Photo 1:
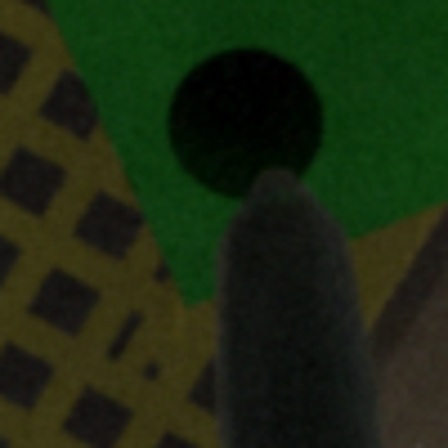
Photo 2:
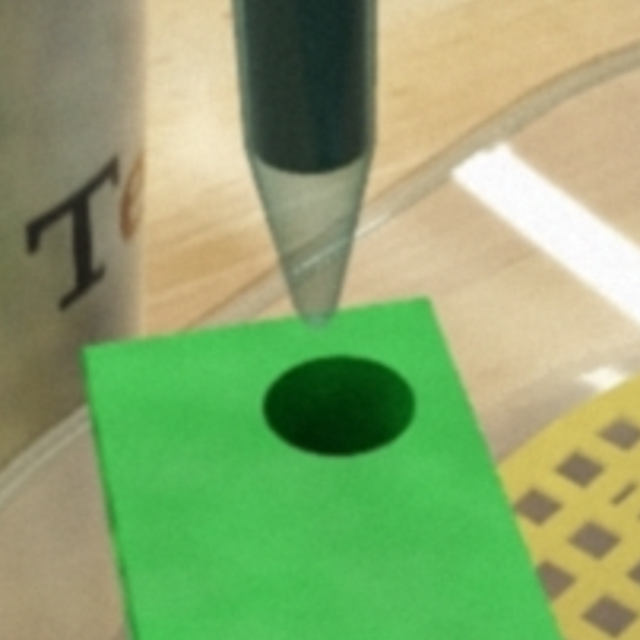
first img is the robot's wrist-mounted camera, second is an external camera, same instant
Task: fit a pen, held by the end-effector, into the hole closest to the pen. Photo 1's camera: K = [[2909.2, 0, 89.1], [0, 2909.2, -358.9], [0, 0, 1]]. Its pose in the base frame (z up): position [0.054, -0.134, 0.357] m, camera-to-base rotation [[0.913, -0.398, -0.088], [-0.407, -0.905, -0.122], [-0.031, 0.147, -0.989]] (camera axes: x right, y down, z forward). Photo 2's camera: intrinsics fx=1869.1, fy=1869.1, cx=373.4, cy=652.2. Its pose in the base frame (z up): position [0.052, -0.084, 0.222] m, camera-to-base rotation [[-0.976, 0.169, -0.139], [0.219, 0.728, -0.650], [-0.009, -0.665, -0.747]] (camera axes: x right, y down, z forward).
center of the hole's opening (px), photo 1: [245, 124]
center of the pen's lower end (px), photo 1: [277, 183]
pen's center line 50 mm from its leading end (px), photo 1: [299, 433]
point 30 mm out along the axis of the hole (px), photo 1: [254, 246]
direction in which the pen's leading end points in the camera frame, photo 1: [0.03, -0.15, 0.99]
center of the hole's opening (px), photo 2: [339, 404]
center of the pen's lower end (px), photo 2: [316, 321]
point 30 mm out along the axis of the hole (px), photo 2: [330, 104]
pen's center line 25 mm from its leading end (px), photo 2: [307, 62]
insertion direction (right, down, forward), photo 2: [0.01, 0.66, 0.75]
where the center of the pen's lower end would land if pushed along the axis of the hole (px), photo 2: [318, 379]
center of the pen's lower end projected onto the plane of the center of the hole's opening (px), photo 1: [274, 158]
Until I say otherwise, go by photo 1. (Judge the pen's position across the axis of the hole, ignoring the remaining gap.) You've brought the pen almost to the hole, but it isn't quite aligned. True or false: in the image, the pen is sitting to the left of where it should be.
False
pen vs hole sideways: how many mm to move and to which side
2.2 mm, left
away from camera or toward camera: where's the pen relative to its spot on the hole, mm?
away from camera, 3.3 mm
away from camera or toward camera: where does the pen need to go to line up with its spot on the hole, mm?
toward camera, 3.3 mm
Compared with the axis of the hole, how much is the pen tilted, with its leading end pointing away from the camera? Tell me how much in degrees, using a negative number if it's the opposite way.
0
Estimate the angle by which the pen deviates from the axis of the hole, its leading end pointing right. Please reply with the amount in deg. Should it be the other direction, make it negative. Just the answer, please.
0
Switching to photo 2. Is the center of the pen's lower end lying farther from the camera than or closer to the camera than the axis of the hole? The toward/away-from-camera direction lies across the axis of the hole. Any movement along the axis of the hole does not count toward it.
farther
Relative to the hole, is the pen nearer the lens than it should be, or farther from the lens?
Farther
